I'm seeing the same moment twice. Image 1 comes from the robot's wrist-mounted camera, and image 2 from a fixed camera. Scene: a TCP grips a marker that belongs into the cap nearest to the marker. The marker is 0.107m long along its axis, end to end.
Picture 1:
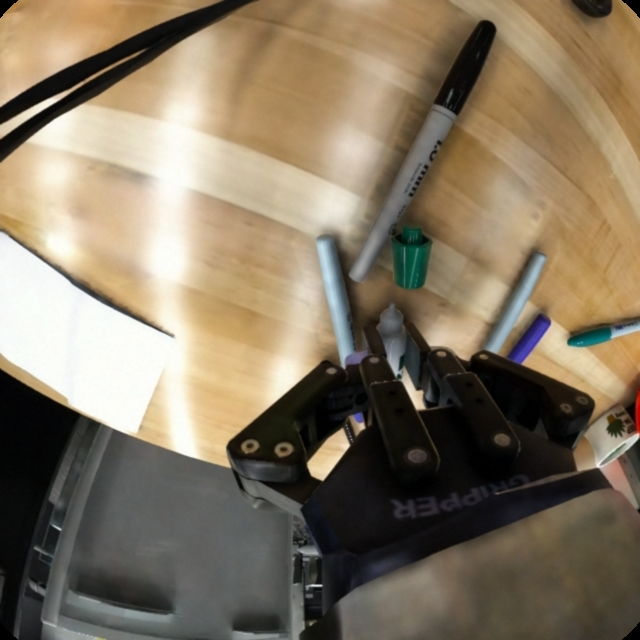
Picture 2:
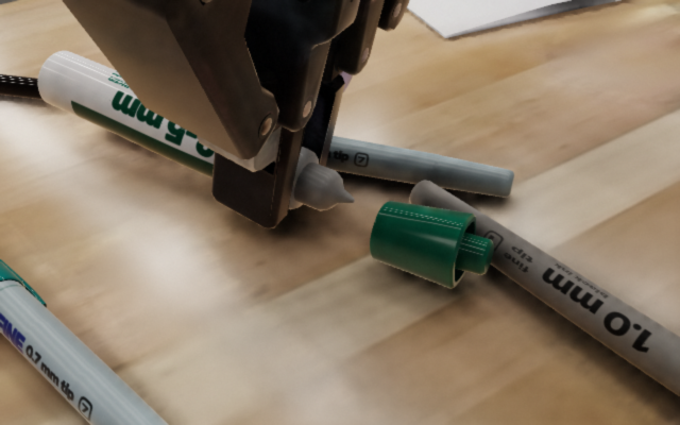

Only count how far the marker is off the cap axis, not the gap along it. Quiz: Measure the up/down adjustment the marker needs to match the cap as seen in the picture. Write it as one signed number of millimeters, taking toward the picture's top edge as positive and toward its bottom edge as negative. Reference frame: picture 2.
-5 mm

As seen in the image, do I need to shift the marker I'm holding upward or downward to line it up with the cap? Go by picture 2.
downward

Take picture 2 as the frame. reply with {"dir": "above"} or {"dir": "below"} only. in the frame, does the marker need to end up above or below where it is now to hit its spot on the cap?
{"dir": "below"}

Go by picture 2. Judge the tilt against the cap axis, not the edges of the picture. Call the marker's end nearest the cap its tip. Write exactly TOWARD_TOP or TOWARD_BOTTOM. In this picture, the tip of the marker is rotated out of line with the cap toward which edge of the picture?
TOWARD_BOTTOM

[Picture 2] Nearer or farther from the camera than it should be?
farther

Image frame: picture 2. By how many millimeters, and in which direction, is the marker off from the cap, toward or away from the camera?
6 mm away from the camera

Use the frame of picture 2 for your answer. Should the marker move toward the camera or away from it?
toward

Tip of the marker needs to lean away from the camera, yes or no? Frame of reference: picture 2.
No

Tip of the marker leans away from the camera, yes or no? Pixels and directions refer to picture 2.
Yes
